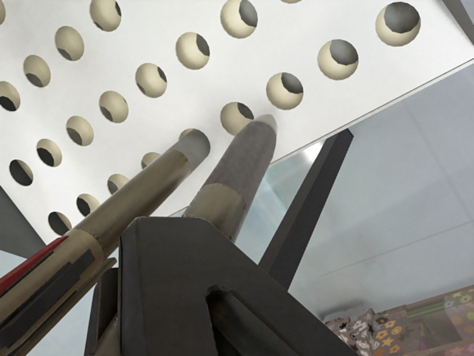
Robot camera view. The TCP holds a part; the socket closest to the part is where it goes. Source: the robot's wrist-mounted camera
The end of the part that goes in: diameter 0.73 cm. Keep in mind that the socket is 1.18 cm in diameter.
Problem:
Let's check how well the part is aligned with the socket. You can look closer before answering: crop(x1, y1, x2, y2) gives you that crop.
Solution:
crop(180, 50, 320, 190)
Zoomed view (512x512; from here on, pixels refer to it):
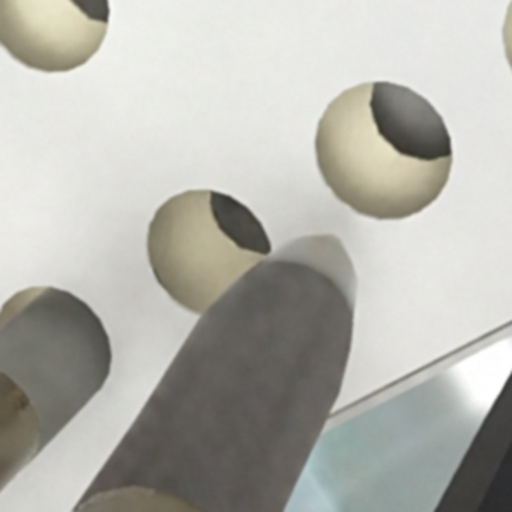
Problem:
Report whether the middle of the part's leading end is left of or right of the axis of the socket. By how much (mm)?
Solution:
right, 0.4 mm
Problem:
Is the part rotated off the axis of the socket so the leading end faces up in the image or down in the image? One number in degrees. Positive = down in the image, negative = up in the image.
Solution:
-2
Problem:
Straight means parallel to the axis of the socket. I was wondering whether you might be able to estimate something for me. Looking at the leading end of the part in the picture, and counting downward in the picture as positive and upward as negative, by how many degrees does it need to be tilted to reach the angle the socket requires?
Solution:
+2°
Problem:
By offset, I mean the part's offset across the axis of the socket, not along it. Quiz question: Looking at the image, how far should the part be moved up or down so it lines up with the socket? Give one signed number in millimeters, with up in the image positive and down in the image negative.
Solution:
+2.6 mm
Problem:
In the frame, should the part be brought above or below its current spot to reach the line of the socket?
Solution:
Above
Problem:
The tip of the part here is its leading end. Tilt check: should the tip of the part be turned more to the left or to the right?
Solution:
right
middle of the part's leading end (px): (328, 247)
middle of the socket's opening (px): (382, 152)
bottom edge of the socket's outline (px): (379, 220)
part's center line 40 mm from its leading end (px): (195, 489)
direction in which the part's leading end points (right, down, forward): [0.25, -0.45, 0.86]
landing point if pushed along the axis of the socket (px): (386, 182)
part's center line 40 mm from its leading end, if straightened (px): (138, 464)
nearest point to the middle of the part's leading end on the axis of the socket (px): (324, 214)
